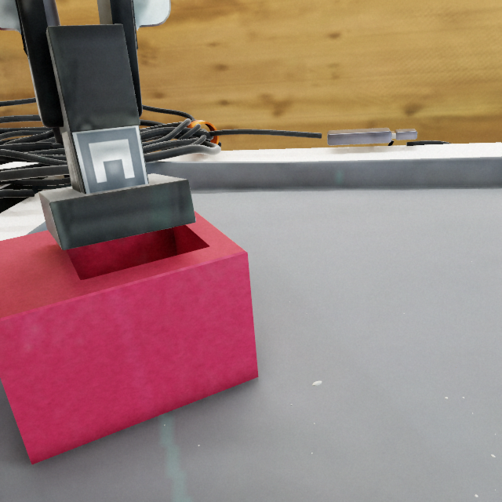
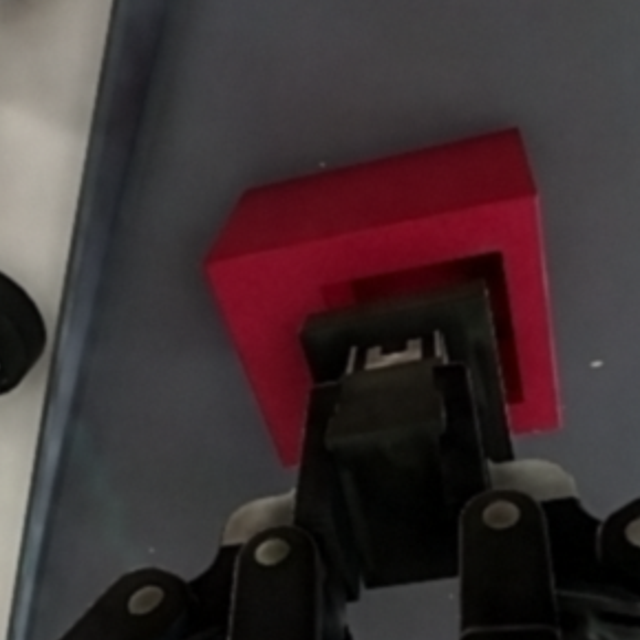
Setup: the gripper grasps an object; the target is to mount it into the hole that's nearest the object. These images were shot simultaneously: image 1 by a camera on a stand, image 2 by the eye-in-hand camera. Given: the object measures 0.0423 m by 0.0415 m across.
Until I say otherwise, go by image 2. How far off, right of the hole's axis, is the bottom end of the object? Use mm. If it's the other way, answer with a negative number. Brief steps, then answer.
Leading end at (412, 376), hole at (426, 346)
Gap along the axis ≈ 7.4 mm
Pushed straight in, it lands at (413, 360)
Its miss has a component of 12.8 px left
Scale that way ≈ 4.02 px/mm
Offset = 12.8 / 4.02 = 3.2 mm
Answer: -3.2

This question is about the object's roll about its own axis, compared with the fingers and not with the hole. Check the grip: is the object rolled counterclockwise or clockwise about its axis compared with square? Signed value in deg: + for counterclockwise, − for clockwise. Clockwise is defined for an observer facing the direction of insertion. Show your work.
Across its leading end, its midline runs from (329, 391) to (498, 360)
Square in the fingers, that would run from (328, 390) to (498, 362)
So it's rolled about 1° counterclockwise
Answer: 1

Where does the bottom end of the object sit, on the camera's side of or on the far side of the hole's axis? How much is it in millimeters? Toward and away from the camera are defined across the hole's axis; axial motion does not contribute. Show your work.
Image 2: leading end at (412, 376), hole at (426, 346)
Image 1: leading end at (117, 227), hole at (130, 241)
Let g be the gap along the axis, d the offset away from image 2's camera, and s the offset to the right in image 2
s ≈ -3.2 mm
In image 2 it looks 7.1 mm out along the axis: 0.51 g + 0.86 d + 0.01 s = 7.1
In image 1 it looks 5.4 mm out along the axis: 0.93 g - 0.37 d - 0.02 s = 5.4
Solving: g = 7.3 mm, d = 4.0 mm
Answer: 4.0 mm to the far side

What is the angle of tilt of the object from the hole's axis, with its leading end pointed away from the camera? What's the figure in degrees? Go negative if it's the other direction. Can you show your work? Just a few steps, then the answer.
Leading end at (412, 376)
50 mm back along its center line: (405, 481)
If it were straight, that would be at (405, 518)
The difference has a component of 33.9 px towards the camera
At about 3.92 px/mm, that's 33.9 / 3.92 = 8.6 mm
Its tail end leans asin(8.6 / 50) = 10° that way, so its leading end points away from the camera
Answer: 10

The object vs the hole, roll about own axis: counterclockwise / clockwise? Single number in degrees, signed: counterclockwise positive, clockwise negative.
0

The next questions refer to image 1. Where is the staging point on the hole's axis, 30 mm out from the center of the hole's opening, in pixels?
(114, 157)

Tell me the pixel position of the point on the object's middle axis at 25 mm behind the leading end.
(103, 152)

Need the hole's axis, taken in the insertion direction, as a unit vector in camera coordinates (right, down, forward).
[0.08, 0.91, 0.42]

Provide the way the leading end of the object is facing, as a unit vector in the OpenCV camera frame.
[0.12, 0.96, 0.26]

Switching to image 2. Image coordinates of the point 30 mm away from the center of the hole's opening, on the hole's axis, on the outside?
(424, 418)

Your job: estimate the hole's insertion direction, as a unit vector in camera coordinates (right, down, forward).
[0.08, -0.63, 0.77]

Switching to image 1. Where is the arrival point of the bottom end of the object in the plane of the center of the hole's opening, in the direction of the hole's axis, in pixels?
(121, 247)
